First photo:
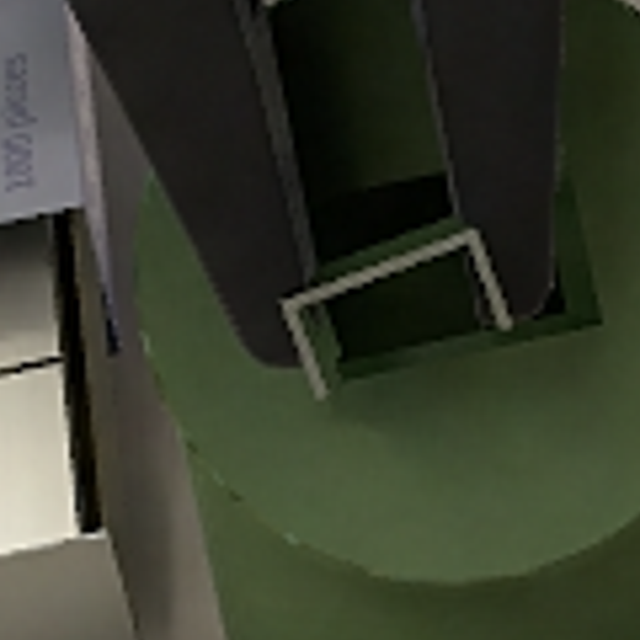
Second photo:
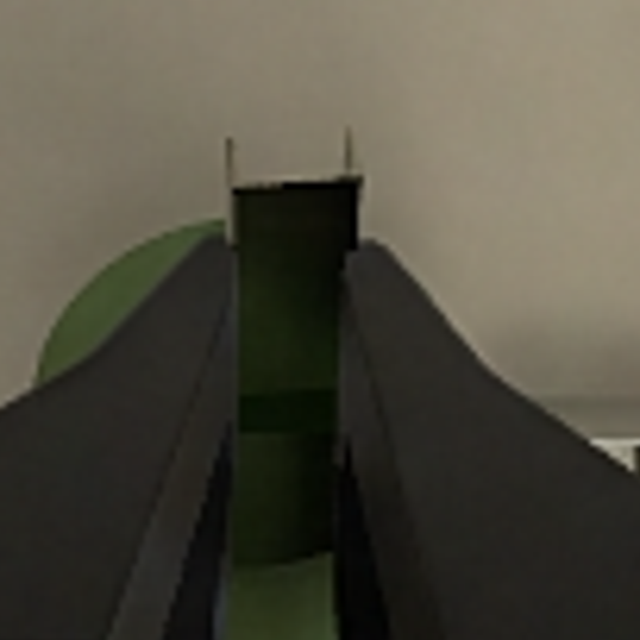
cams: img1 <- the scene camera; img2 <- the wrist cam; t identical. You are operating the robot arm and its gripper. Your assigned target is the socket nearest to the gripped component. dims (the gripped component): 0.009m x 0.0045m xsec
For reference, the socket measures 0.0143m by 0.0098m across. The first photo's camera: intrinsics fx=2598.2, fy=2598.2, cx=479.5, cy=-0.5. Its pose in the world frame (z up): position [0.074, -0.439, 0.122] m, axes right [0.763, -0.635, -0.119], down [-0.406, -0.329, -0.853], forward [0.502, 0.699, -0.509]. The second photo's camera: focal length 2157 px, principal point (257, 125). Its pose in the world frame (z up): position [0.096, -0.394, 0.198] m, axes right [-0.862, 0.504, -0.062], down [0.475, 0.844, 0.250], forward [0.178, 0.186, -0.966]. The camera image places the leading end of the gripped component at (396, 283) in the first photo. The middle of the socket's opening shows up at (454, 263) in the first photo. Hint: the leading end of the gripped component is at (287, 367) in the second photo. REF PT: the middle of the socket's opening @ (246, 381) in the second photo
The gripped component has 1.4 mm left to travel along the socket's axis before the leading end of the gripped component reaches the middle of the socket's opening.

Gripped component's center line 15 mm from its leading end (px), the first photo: (396, 300)
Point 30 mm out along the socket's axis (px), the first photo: (513, 280)
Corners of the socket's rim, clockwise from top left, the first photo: (304, 201), (564, 145), (602, 324), (342, 382)
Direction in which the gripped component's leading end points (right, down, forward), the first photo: [-0.03, 0.06, 1.00]
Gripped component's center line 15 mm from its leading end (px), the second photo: (291, 247)
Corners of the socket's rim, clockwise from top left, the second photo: (160, 331), (337, 329), (336, 433), (152, 434)
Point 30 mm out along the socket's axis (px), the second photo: (218, 129)
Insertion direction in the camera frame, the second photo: [0.06, 0.66, 0.75]
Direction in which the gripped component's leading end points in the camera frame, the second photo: [-0.01, 0.67, 0.74]
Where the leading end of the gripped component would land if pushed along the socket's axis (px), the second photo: (288, 377)
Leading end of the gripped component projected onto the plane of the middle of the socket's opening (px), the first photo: (394, 282)
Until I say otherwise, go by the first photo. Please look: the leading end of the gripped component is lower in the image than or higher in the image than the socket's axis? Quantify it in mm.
1.0 mm lower
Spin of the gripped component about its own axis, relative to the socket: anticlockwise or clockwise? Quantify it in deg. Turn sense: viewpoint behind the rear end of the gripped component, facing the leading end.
9 degrees anticlockwise
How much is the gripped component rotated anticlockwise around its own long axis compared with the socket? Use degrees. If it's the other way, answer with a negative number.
9
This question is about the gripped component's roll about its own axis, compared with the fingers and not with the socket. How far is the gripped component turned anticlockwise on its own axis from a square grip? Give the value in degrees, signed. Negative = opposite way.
9
